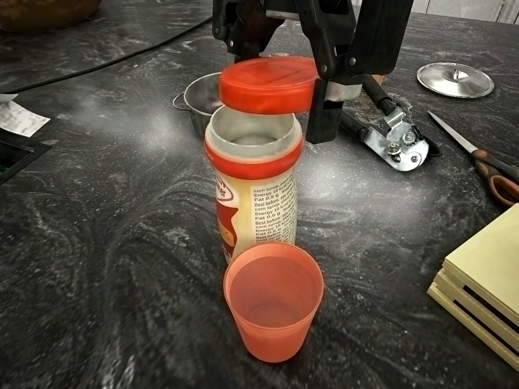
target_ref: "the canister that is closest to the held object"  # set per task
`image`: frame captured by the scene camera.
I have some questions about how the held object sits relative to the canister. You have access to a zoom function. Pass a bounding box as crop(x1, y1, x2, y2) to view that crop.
crop(170, 10, 380, 220)
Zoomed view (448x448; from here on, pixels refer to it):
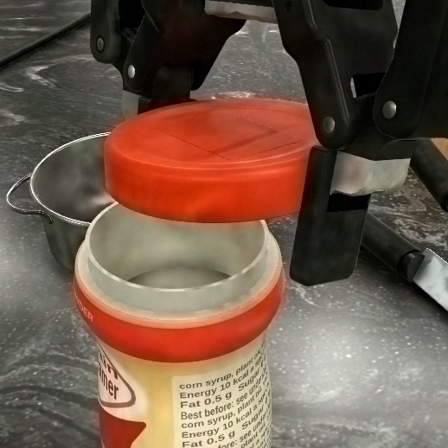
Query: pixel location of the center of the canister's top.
(176, 234)
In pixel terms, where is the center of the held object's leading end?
(226, 175)
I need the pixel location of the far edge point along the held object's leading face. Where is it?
(223, 137)
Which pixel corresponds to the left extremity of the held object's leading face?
(106, 181)
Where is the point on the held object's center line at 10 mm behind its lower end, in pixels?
(225, 143)
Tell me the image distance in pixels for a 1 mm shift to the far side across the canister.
1.6
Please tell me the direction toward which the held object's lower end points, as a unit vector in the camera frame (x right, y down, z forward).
[0.05, 0.82, 0.57]
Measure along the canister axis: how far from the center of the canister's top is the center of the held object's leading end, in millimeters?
30.6 mm
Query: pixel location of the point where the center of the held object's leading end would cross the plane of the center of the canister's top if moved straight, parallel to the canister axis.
(225, 257)
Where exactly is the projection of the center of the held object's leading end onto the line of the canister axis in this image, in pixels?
(173, 153)
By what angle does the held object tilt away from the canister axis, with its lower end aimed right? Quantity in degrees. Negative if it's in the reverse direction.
2
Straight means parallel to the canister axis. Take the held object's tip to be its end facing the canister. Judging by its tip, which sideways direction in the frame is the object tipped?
Right
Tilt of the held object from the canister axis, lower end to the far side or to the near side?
near side
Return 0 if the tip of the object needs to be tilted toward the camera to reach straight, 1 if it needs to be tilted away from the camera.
1
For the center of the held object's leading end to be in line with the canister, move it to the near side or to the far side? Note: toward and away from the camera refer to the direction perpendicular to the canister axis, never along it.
far side
